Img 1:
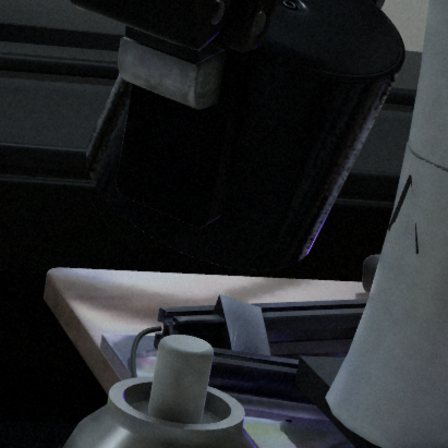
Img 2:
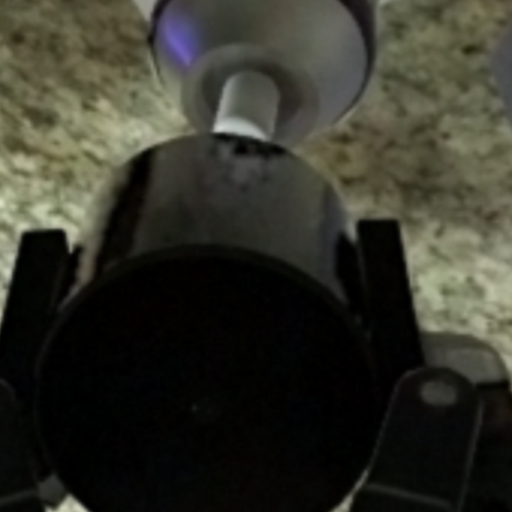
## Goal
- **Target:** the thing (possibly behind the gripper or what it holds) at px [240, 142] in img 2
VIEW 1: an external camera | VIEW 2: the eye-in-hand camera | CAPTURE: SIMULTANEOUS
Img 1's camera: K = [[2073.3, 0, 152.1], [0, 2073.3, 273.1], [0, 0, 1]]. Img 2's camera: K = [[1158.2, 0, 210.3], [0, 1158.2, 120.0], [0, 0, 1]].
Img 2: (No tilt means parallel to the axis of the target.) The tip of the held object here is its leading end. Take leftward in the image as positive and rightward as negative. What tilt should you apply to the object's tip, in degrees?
-3°
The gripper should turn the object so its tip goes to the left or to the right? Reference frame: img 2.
So the tip goes to the right.
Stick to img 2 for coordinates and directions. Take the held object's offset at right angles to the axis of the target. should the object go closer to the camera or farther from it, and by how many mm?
closer to the camera, 2 mm
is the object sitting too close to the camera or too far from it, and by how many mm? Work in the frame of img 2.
too far from the camera, 2 mm
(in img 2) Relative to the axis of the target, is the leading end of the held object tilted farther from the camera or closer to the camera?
Farther
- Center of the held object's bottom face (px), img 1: (201,192)
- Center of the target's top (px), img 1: (187,342)
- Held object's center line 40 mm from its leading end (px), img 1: (275,35)
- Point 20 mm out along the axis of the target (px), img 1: (201,254)
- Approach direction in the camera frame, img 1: [-0.15, 0.94, 0.30]
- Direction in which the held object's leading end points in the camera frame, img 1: [-0.36, 0.77, 0.53]
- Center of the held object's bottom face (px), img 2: (217,266)
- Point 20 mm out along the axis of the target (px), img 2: (226,208)
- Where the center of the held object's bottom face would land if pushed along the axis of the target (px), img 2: (241,152)
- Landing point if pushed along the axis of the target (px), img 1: (176,339)
